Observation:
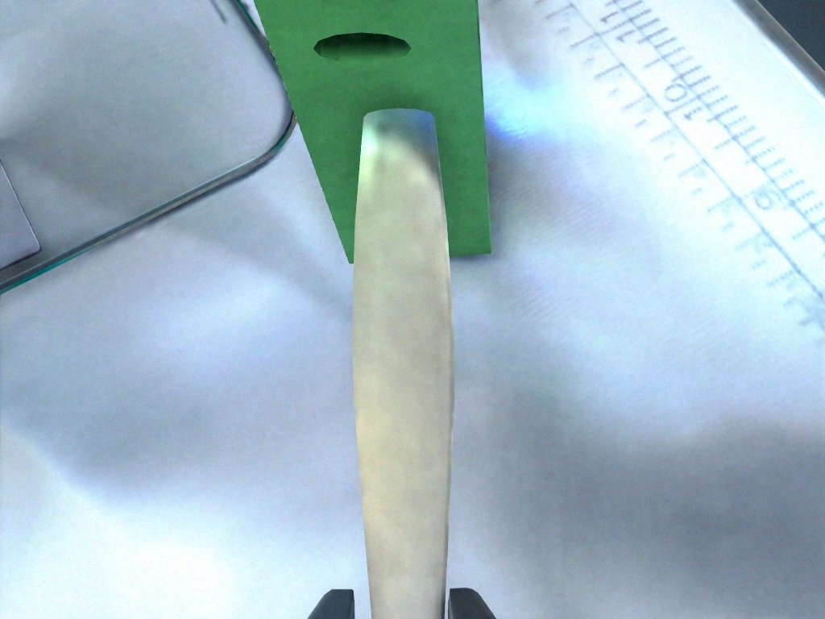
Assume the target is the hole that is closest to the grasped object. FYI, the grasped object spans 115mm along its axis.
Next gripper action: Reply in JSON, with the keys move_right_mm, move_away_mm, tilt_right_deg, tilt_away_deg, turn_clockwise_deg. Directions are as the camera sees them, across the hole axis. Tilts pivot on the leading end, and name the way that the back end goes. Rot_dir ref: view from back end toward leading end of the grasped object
{"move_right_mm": -5.0, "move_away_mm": -4.6, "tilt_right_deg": 0, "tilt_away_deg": 0, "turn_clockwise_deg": 0}
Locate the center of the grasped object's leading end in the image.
(398,116)
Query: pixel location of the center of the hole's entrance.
(362,48)
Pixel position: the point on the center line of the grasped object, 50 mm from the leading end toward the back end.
(405,461)
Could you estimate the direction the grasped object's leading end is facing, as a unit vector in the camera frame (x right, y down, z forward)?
[-0.02, -0.91, 0.41]
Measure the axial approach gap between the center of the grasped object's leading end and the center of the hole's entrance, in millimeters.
8.3 mm
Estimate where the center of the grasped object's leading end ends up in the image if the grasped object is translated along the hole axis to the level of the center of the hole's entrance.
(397,69)
